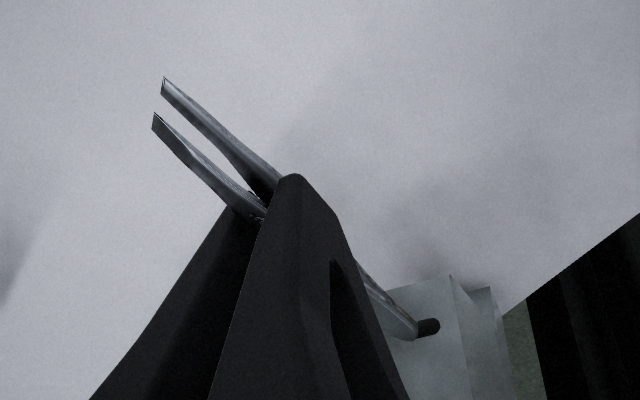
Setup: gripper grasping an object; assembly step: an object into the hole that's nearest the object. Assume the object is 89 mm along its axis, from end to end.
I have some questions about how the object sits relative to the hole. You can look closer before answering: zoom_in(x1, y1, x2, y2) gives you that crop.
zoom_in(360, 280, 470, 390)
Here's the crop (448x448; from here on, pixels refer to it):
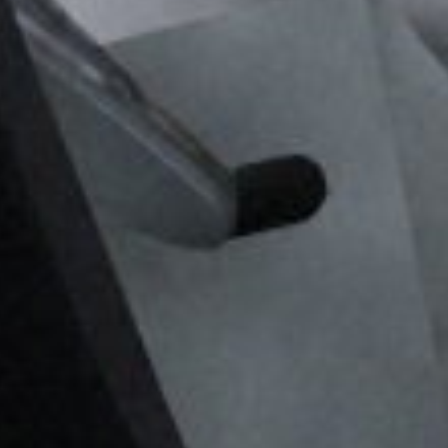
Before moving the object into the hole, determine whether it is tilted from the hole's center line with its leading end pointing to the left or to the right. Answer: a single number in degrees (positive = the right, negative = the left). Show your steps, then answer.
Leading end at [210, 236]
10 mm back along its center line: [137, 168]
If it were straight, that would be at [149, 187]
The difference has a component of 11.8 px to the left
At about 18.41 px/mm, that's 11.8 / 18.41 = 0.6 mm
Its back end leans asin(0.6 / 10) = 3° that way, so its leading end points to the right
Final answer: 3
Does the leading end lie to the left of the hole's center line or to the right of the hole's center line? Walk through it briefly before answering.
Leading end at [210, 236], hole at [252, 198]
Gap along the axis ≈ 1.0 mm
Pushed straight in, it lands at [216, 241]
Its miss has a component of 39.1 px to the left
Scale that way ≈ 17.61 px/mm
Offset = 39.1 / 17.61 = 2.2 mm
Final answer: left
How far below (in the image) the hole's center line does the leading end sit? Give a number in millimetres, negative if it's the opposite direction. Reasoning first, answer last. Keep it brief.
Leading end at [210, 236], hole at [252, 198]
Gap along the axis ≈ 1.0 mm
Pushed straight in, it lands at [216, 241]
Its miss has a component of 37.9 px toward the bottom of the picture
Scale that way ≈ 17.87 px/mm
Offset = 37.9 / 17.87 = 2.1 mm
Final answer: 2.1
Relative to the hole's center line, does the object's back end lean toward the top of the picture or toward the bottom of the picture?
up
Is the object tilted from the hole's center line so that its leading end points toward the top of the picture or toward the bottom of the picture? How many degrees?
down, 7 degrees
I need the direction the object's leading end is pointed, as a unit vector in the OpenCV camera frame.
[0.48, 0.50, 0.73]
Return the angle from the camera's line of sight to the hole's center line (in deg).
23 degrees
